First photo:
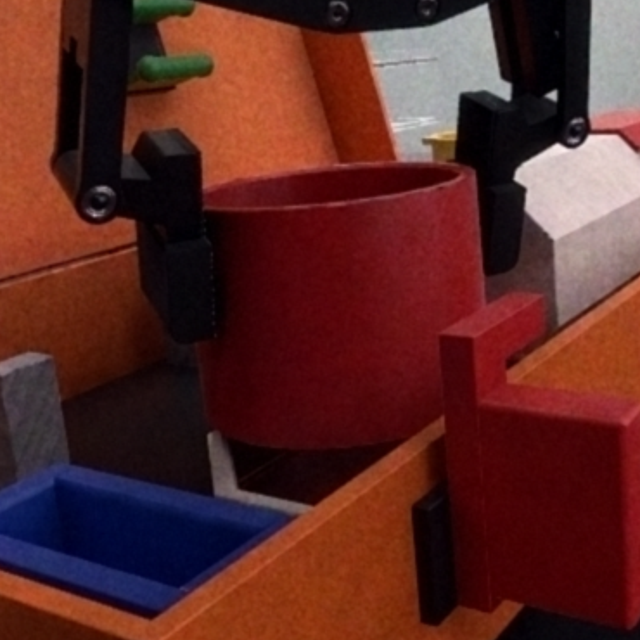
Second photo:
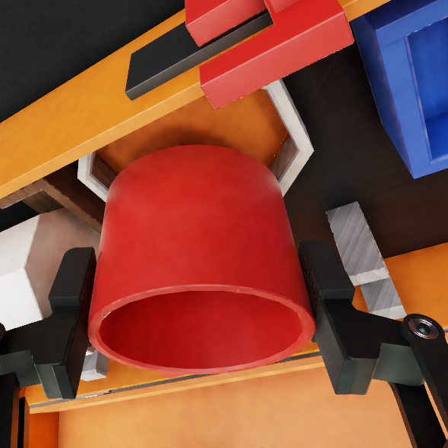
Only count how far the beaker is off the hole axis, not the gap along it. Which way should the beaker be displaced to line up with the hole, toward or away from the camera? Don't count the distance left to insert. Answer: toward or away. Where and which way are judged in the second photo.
toward
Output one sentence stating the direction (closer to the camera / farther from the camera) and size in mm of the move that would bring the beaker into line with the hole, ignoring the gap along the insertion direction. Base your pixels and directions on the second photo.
Move it 16.5 mm closer to the camera.
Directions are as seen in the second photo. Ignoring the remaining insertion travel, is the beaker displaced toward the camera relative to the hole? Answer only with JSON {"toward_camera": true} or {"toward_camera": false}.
{"toward_camera": false}
